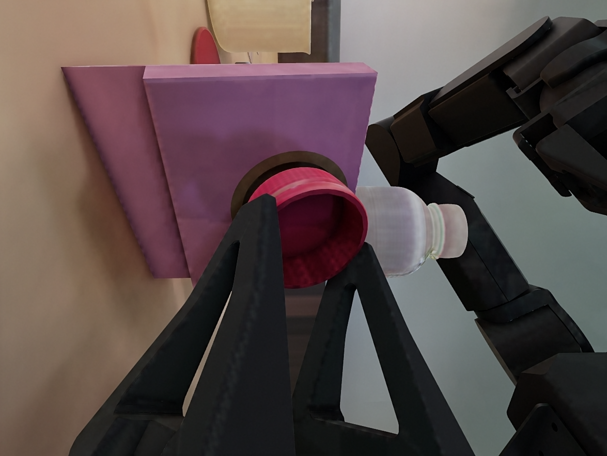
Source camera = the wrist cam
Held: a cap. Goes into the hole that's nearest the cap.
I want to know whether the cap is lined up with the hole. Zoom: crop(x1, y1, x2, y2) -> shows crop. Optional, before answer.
crop(150, 40, 420, 310)
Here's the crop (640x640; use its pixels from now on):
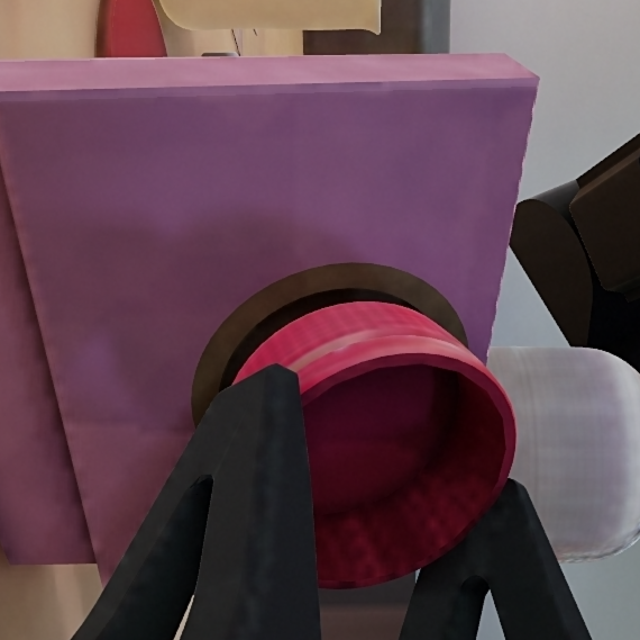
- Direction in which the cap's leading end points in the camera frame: [-0.33, -0.58, 0.75]
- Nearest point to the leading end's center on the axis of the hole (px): x=362, y=456
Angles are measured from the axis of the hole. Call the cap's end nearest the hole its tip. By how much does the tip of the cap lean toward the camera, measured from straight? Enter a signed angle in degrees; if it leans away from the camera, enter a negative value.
-2°
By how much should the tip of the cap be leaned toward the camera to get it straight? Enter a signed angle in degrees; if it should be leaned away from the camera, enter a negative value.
2°
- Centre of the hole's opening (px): x=335, y=392
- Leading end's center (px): x=343, y=413
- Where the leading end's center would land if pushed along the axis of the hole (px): x=317, y=350
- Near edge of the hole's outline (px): x=296, y=299
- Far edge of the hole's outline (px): x=367, y=468
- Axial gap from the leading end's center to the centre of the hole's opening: 18.0 mm
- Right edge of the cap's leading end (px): x=455, y=358
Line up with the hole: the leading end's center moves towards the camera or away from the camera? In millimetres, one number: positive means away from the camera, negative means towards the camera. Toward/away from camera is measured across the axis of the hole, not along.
10.4
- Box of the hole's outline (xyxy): [218, 288, 445, 479]
